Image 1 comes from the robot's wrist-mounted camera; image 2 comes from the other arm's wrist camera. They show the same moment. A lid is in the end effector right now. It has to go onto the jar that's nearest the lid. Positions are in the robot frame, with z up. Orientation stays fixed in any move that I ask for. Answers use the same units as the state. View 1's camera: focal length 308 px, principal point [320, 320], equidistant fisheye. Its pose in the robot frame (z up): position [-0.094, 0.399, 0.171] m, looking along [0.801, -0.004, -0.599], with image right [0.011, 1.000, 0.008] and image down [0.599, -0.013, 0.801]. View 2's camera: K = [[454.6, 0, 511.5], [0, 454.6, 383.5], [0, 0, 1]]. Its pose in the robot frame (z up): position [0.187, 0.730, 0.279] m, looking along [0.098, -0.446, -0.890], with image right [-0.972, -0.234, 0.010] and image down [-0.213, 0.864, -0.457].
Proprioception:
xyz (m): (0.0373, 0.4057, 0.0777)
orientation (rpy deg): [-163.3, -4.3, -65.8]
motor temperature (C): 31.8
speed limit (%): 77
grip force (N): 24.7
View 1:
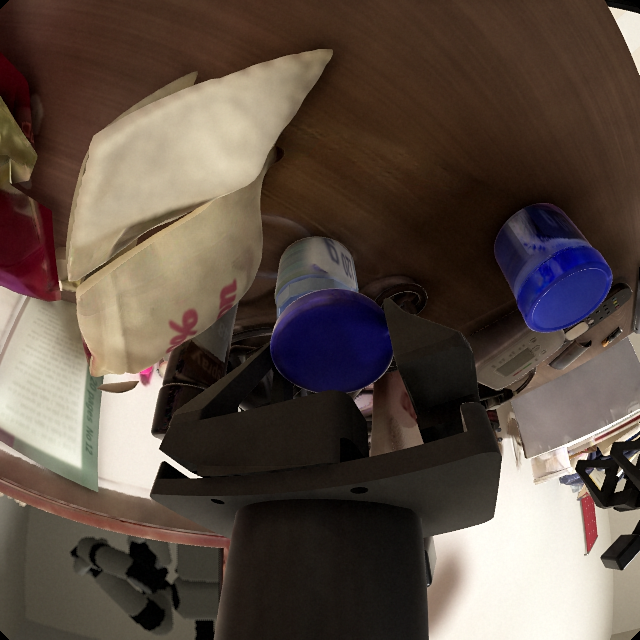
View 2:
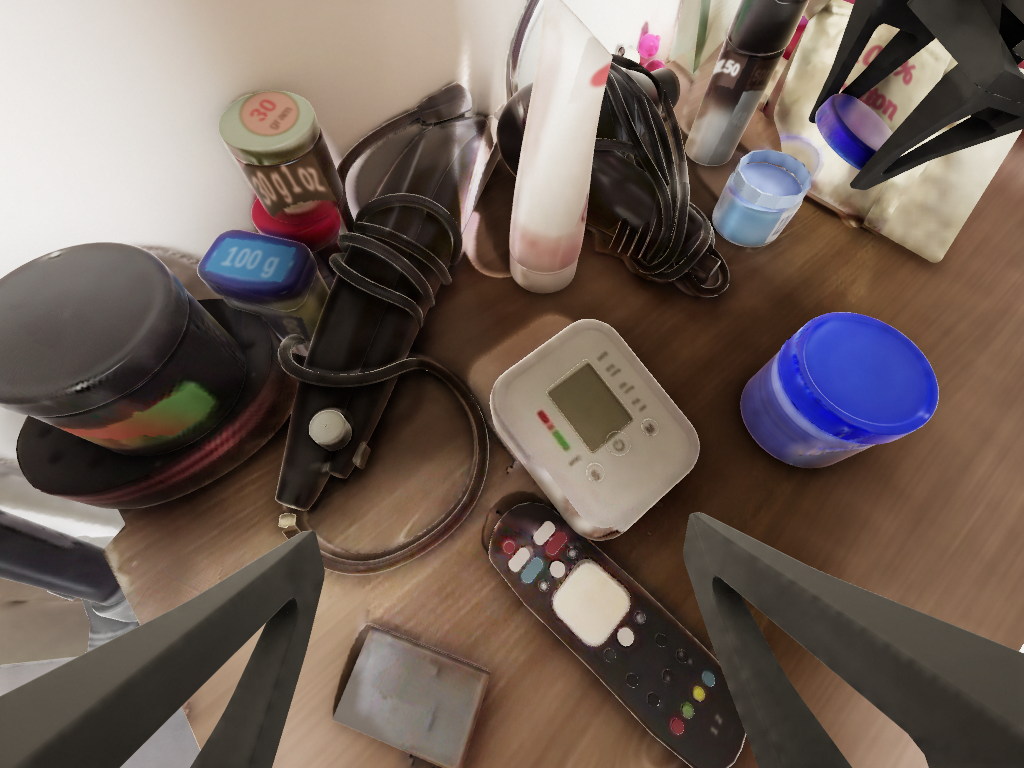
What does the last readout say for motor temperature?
31.8 C
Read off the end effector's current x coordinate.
0.0373
